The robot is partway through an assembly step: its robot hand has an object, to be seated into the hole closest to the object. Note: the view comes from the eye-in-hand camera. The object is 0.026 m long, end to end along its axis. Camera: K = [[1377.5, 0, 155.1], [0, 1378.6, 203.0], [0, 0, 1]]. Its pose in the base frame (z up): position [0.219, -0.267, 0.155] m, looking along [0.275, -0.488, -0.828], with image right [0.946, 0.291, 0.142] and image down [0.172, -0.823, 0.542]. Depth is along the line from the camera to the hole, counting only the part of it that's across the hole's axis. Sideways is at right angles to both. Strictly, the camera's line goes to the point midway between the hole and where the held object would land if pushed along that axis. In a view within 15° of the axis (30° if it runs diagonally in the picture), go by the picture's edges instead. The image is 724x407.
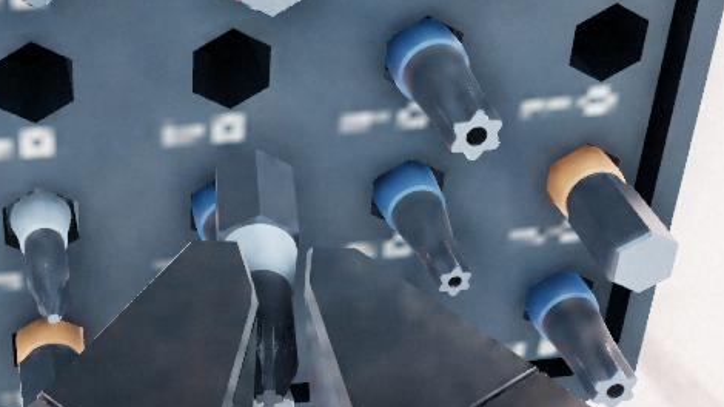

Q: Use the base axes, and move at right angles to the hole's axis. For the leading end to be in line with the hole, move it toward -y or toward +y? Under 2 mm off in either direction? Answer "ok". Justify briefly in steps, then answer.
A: Move to the right ≈ 1.8 mm, along [0.79, 0.61, 0.00]
Move further from the camera ≈ -4.2 mm, along [0.61, -0.79, 0.00]
y: 1.8 × 0.61 + -4.2 × -0.79 = 4.4 mm
=> +y
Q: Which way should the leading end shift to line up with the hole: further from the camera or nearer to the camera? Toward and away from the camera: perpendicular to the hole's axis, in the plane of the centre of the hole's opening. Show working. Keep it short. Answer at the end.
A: Leading end at [252, 178], hole at [232, 68]
Gap along the axis ≈ 11.4 mm
Pushed straight in, it lands at [228, 113]
Its miss has a component of 39.8 px further from the camera
Scale that way ≈ 9.45 px/mm
Offset = 39.8 / 9.45 = 4.2 mm
=> Nearer
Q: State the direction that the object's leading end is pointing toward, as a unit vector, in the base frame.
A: [0.12, 0.13, -0.98]
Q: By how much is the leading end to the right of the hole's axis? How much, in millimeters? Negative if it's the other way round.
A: -1.8
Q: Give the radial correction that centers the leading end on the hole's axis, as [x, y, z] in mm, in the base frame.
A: [-1.1, 4.5, 0.0]
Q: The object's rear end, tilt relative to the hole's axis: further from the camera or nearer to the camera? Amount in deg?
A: Further, 2 degrees
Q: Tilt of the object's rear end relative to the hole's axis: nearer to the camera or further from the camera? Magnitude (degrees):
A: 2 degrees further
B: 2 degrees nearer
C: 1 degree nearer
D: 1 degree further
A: A
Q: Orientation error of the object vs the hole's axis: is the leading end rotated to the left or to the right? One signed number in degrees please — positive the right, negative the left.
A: 10
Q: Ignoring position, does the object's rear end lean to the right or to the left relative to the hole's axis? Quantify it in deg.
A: Left, 10 degrees
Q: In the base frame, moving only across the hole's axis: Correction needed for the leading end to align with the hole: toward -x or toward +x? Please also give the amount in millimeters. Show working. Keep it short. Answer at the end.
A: Move to the right ≈ 1.8 mm, along [0.79, 0.61, 0.00]
Move further from the camera ≈ -4.2 mm, along [0.61, -0.79, 0.00]
x: 1.8 × 0.79 + -4.2 × 0.61 = -1.1 mm
=> -x, 1.1 mm
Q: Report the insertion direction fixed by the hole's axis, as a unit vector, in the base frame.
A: [0.00, 0.00, -1.00]
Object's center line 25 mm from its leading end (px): [268, 393]
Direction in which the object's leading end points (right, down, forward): [0.01, -0.62, 0.78]
